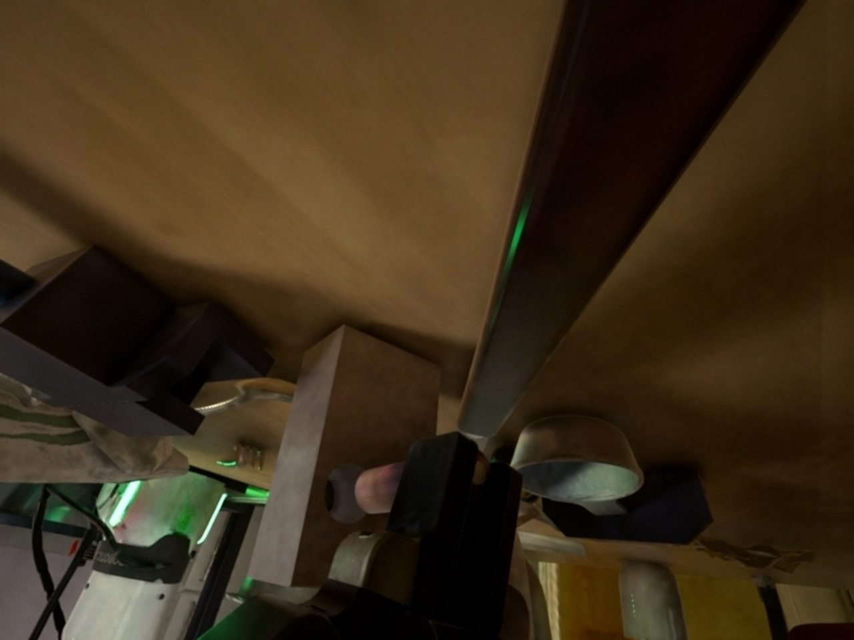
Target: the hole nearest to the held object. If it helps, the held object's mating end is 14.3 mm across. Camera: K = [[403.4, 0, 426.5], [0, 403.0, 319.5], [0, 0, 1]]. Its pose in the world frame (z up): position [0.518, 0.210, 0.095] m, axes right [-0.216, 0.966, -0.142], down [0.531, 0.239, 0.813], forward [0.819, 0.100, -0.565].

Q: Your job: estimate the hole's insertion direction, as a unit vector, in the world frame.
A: [0.89, -0.46, 0.00]

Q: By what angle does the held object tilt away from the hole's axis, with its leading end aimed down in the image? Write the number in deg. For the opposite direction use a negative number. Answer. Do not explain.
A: 1

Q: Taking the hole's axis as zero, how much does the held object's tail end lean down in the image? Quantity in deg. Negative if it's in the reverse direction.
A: -1

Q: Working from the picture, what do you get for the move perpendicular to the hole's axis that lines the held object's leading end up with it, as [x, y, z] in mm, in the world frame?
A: [-1.0, -2.0, 0.3]

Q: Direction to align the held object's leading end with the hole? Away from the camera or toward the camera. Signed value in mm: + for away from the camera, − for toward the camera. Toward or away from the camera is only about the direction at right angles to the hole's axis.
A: -2

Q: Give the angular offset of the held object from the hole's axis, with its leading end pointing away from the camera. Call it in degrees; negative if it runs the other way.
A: 0

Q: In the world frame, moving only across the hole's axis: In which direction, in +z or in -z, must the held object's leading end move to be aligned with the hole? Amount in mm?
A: 0 mm

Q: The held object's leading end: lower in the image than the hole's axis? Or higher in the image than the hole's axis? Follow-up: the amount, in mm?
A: 0 mm
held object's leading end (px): (371, 490)
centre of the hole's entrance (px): (349, 492)
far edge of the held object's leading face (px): (388, 488)
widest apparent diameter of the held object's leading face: 44 px
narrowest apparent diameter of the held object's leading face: 35 px
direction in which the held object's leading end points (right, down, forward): [-0.64, 0.38, 0.67]

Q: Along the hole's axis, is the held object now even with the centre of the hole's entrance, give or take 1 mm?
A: no
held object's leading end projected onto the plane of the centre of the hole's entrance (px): (355, 493)
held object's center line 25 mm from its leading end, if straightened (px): (417, 484)
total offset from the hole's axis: 2 mm
